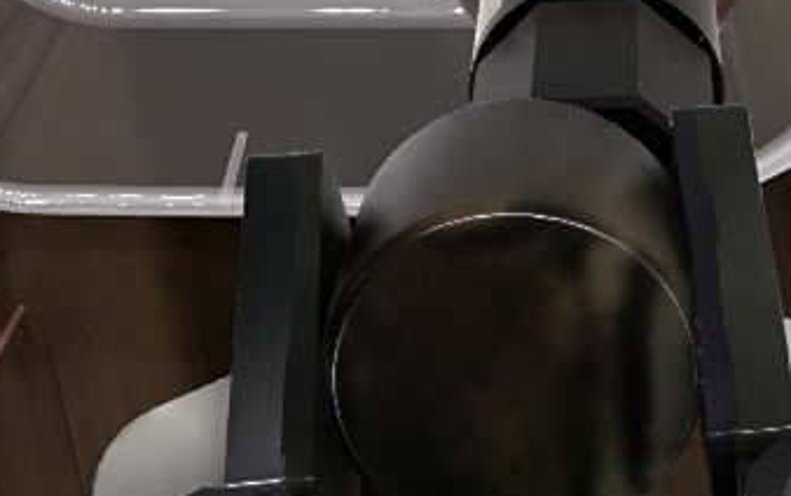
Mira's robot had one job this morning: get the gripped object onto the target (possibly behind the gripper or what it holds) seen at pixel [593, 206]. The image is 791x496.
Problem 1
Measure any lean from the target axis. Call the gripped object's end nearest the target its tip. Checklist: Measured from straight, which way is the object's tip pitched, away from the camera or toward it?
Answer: The tip is pitched 10.0° away from the camera.

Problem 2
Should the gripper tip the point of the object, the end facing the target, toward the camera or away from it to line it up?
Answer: Toward the camera

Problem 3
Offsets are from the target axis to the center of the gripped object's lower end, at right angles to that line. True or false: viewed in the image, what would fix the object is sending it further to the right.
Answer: True

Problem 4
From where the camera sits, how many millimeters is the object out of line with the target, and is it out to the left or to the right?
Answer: 7.0 mm, to the left

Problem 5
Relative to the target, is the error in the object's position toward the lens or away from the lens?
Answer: Toward the lens

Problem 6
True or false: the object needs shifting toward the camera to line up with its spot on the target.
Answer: False

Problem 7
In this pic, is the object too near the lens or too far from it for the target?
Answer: Too near
